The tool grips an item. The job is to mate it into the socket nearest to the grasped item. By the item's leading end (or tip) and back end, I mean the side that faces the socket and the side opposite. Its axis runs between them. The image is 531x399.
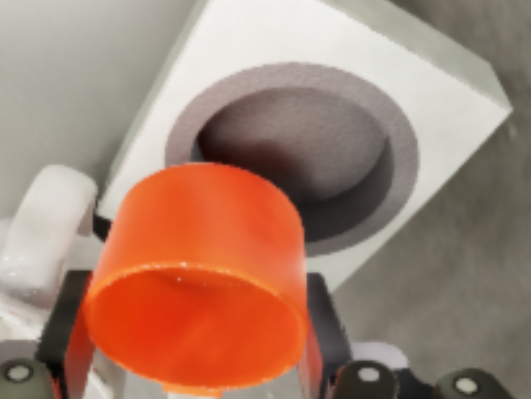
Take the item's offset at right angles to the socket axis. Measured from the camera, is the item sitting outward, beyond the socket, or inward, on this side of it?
Outward
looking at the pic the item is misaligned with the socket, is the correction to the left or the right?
to the right
